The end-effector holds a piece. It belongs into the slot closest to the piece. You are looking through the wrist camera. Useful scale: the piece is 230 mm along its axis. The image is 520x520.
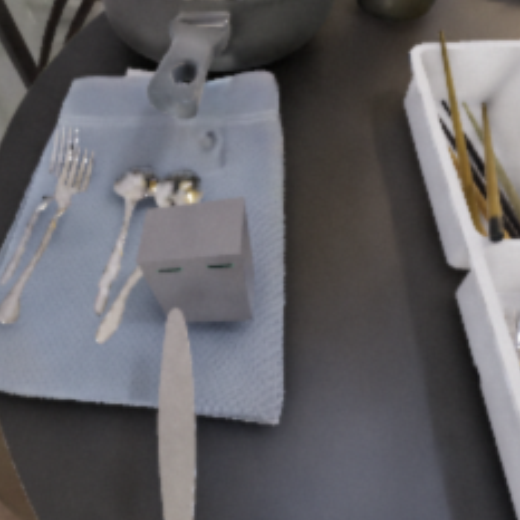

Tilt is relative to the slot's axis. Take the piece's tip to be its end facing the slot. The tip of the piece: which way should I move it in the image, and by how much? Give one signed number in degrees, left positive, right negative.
-9°
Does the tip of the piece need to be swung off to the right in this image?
Yes.
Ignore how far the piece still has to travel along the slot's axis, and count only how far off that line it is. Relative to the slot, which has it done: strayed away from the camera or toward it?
away
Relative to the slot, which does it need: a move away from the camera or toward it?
toward
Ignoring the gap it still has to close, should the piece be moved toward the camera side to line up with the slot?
Yes
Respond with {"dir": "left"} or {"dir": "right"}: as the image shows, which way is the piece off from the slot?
{"dir": "right"}
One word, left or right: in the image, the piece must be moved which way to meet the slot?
left
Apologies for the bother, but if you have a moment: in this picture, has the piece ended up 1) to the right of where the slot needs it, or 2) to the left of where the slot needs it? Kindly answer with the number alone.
1
